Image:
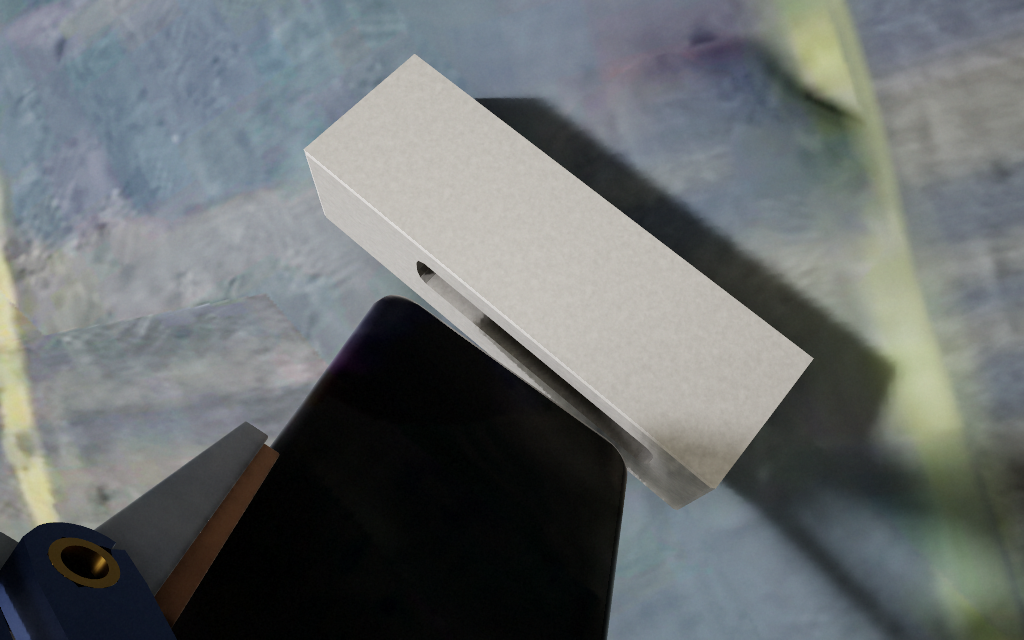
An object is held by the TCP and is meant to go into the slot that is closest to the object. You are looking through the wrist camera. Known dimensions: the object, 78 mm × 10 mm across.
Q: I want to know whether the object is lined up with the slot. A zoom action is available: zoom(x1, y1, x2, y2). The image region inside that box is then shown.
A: zoom(210, 30, 820, 640)
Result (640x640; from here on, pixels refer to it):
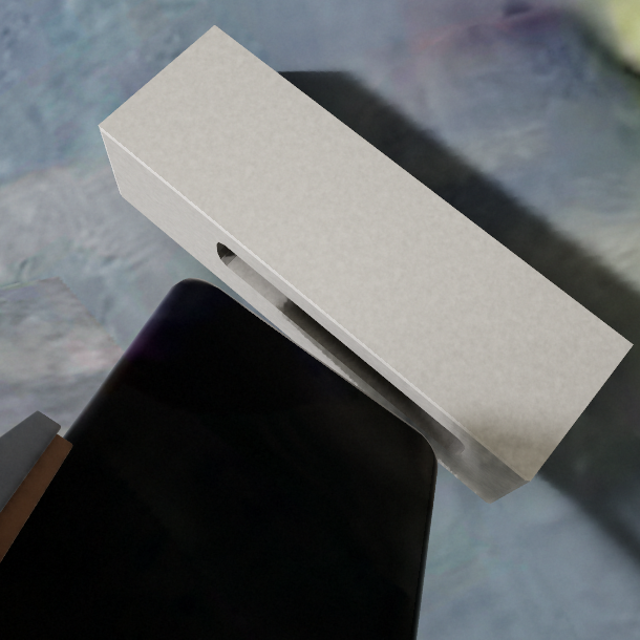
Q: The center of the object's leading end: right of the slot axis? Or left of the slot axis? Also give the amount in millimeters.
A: Left, 1 mm
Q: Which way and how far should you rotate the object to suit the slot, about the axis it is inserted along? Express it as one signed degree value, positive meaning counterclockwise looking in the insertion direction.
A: +14°
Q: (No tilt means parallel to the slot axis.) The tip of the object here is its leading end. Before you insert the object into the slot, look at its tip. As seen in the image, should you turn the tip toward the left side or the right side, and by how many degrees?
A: The right side, 13 degrees
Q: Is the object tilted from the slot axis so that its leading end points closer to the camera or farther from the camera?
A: Farther
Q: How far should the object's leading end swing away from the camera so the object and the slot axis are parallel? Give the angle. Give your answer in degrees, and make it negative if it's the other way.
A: -41
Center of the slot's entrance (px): (335,347)
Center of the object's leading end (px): (310,367)
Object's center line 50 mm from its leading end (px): (257,508)
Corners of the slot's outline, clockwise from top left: (215,237), (468,447), (456,458), (218,259)
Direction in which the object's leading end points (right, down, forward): [0.20, -0.49, 0.85]
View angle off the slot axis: 73°
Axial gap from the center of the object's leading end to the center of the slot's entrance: 9 mm
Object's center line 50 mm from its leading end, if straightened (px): (167,523)
